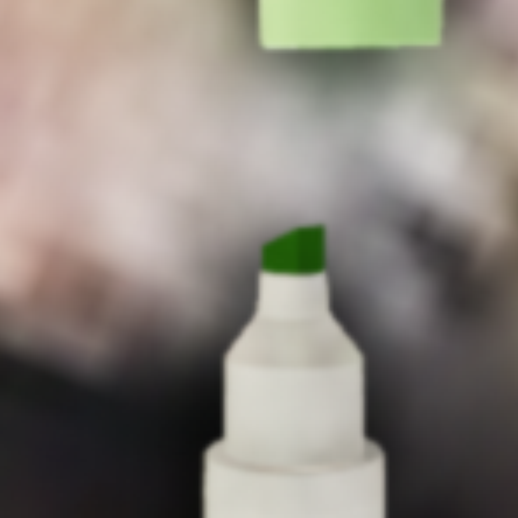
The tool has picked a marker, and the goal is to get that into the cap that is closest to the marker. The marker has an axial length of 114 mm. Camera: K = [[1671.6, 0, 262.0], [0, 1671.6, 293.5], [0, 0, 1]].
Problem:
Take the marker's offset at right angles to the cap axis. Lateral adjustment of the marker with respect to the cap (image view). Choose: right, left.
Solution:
Right
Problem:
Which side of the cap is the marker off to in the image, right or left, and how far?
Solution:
Left, 5.3 mm
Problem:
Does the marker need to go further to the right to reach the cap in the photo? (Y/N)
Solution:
Y
